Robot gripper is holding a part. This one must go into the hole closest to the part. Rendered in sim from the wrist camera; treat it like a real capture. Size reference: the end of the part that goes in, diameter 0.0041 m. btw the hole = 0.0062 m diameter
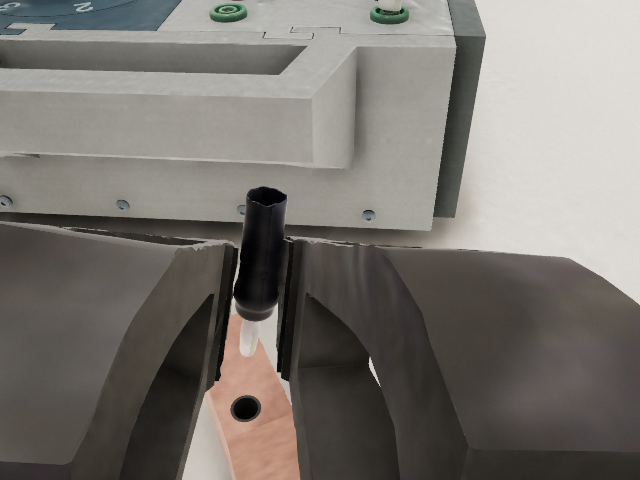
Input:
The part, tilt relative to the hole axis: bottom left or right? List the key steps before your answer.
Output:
Bottom at (247, 352)
30 mm back along its center line: (257, 252)
If it were straight, that would be at (231, 252)
The difference has a component of 26.0 px right
At about 5.32 px/mm, that's 26.0 / 5.32 = 4.9 mm
Its top leans asin(4.9 / 30) = 9° that way, so its bottom points left
Final answer: Left

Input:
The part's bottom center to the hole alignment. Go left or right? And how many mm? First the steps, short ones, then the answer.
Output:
Bottom at (247, 352), hole at (245, 408)
Gap along the axis ≈ 21.3 mm
Pushed straight in, it lands at (256, 407)
Its miss has a component of 10.3 px right
Scale that way ≈ 4.11 px/mm
Offset = 10.3 / 4.11 = 2.5 mm
Final answer: Left, 2.5 mm
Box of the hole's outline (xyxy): [233, 397, 258, 419]
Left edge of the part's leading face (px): (239, 353)
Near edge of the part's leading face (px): (248, 358)
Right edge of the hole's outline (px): (258, 405)
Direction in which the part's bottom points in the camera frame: [-0.15, 0.76, 0.64]
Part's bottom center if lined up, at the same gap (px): (235, 353)
